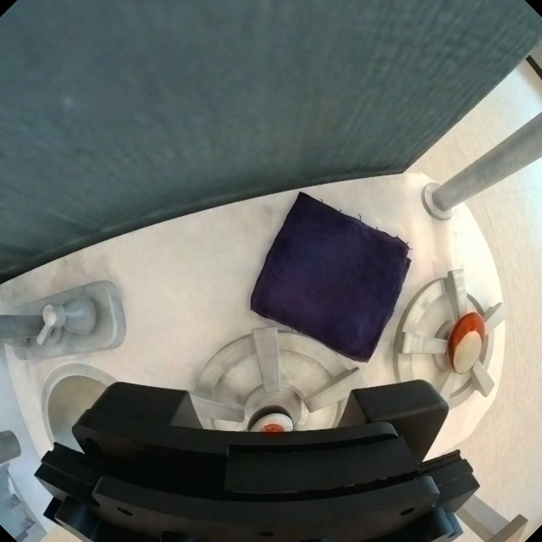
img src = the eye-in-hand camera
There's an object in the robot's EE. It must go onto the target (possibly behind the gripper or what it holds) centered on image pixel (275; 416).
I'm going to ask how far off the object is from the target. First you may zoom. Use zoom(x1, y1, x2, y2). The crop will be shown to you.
zoom(220, 380, 330, 490)
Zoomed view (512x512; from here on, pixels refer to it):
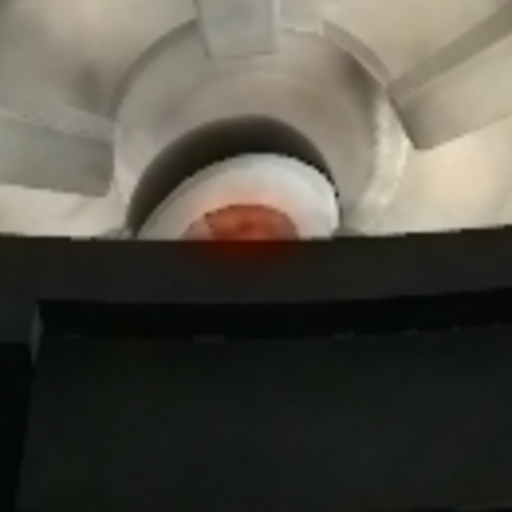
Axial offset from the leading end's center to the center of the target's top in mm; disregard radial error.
17.0 mm
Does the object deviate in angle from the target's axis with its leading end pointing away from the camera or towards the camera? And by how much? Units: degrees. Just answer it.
9.4° away
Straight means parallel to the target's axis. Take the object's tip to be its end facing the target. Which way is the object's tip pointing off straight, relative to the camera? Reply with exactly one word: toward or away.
away
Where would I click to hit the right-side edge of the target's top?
(368, 154)
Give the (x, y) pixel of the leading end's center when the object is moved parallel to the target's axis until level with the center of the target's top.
(223, 167)
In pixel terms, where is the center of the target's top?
(259, 167)
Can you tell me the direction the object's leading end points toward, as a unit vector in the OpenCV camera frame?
[-0.10, 0.30, 0.95]
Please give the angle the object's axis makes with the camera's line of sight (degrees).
18.0
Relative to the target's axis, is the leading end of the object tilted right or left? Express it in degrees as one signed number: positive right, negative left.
-4.5
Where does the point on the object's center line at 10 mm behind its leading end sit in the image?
(232, 232)
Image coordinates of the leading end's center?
(226, 213)
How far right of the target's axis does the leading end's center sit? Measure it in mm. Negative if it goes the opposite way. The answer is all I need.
-5.8
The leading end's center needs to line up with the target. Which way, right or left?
Right
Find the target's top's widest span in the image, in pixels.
218
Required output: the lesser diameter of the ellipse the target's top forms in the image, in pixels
187
